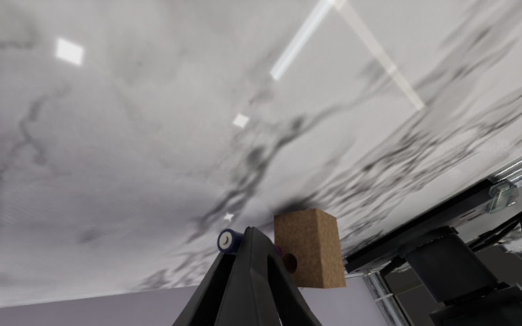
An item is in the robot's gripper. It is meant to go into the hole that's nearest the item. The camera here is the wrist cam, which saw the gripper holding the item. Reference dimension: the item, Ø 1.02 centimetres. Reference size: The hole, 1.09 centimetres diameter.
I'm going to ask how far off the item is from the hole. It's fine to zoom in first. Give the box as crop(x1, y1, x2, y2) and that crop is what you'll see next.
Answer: crop(240, 200, 340, 300)
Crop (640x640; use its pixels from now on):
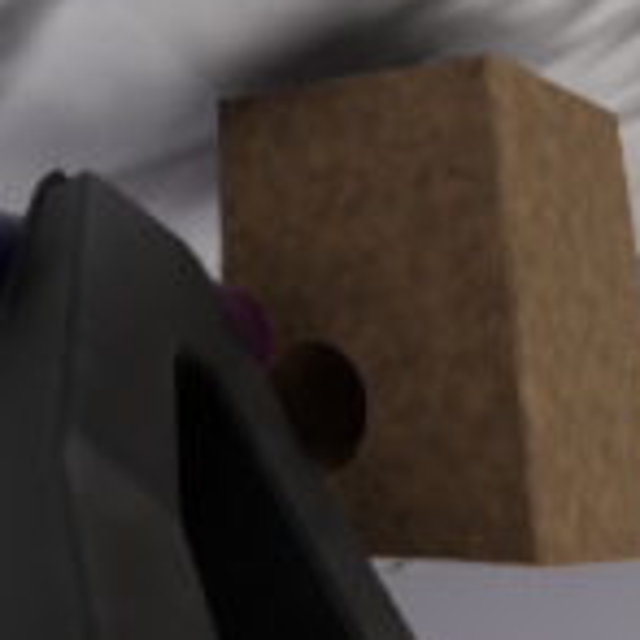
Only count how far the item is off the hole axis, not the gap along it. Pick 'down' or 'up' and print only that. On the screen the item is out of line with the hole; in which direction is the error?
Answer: up
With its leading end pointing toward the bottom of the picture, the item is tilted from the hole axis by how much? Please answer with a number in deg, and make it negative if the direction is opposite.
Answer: +4
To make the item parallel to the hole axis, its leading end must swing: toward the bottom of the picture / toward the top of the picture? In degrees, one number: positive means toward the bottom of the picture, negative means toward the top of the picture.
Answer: -4
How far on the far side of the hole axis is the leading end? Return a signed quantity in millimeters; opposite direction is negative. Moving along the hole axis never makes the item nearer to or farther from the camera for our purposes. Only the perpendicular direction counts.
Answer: +7.6
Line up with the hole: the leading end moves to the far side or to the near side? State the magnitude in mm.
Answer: 7.6 mm to the near side
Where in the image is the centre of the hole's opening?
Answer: [311, 407]
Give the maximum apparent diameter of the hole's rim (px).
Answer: 138
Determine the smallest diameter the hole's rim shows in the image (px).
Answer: 107
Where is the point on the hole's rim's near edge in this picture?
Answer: [366, 414]
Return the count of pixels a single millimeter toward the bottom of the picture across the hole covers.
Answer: 12.6
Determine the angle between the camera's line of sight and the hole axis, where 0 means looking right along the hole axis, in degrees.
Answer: 32
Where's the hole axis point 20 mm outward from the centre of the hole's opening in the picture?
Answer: [171, 395]
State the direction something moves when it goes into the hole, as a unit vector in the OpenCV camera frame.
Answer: [0.63, 0.37, 0.69]
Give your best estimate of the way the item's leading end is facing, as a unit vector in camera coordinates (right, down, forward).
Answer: [0.54, 0.44, 0.72]
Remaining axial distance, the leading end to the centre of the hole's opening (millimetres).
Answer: 2.7 mm
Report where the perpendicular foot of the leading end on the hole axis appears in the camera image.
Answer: [294, 406]
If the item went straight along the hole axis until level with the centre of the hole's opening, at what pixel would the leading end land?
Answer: [242, 347]
